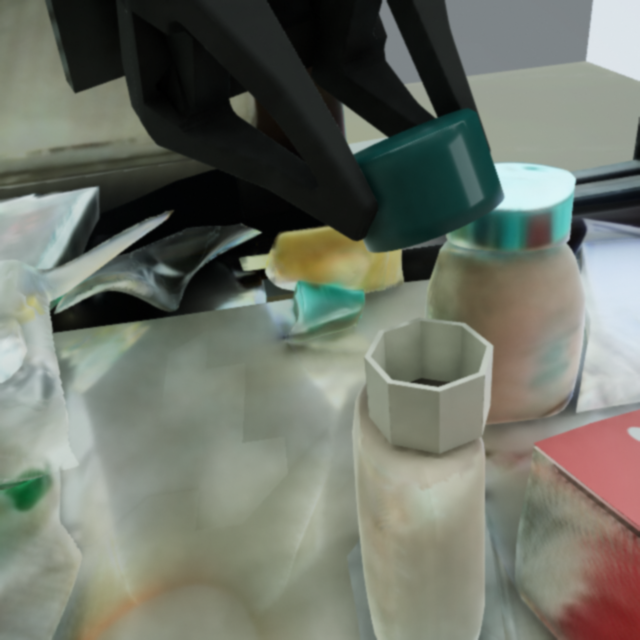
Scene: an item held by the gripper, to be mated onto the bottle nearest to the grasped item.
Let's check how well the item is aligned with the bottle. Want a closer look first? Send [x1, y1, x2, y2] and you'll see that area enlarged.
[260, 120, 620, 480]
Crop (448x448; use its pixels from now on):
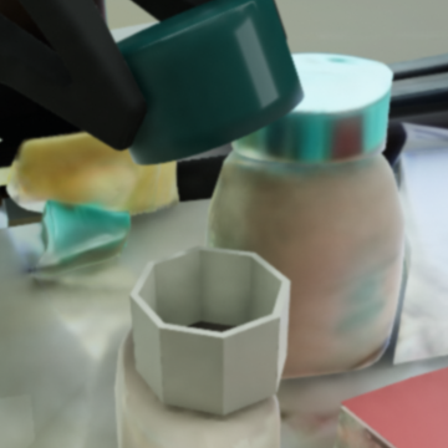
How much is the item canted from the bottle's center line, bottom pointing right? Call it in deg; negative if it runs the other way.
20
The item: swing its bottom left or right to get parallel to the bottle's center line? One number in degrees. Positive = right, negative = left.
-20
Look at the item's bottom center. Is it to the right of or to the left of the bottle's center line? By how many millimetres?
Right, 1.3 mm
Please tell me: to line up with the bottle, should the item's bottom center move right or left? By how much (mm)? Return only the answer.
Left, 1.3 mm
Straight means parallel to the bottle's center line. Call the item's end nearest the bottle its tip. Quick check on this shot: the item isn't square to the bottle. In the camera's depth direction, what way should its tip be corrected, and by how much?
Away from the camera, 12°
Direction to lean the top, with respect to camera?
Toward the camera.
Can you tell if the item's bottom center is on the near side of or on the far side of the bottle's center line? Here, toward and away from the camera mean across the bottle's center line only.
Far side
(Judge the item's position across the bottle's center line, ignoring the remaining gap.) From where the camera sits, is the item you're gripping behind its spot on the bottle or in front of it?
Behind
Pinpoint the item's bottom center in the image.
[215, 126]
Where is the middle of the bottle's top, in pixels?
[209, 287]
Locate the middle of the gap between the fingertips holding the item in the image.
[206, 97]
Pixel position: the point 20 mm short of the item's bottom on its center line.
[180, 30]
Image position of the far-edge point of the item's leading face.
[220, 107]
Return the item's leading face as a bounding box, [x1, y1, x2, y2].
[132, 90, 304, 165]
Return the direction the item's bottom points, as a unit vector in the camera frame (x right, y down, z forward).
[0.39, 0.88, 0.27]
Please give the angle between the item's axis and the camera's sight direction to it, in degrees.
78 degrees
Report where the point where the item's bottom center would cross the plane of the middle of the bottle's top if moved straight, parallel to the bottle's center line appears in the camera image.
[216, 223]
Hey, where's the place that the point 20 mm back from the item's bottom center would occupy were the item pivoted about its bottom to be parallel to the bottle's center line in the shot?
[215, 27]
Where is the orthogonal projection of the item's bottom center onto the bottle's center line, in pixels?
[209, 183]
